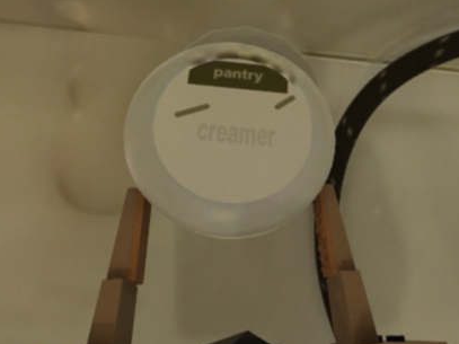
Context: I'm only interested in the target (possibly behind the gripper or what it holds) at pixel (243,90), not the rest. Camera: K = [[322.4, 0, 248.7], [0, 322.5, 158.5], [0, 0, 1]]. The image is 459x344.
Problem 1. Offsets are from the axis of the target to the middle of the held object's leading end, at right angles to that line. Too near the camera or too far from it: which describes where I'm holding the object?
Too near the camera.

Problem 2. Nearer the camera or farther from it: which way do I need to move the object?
Farther from it.

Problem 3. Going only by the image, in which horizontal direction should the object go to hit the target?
Rightward

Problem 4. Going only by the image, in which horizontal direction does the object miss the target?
Leftward

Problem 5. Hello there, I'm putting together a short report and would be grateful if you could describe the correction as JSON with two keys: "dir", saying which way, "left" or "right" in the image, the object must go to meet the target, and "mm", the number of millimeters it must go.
{"dir": "right", "mm": 3.5}
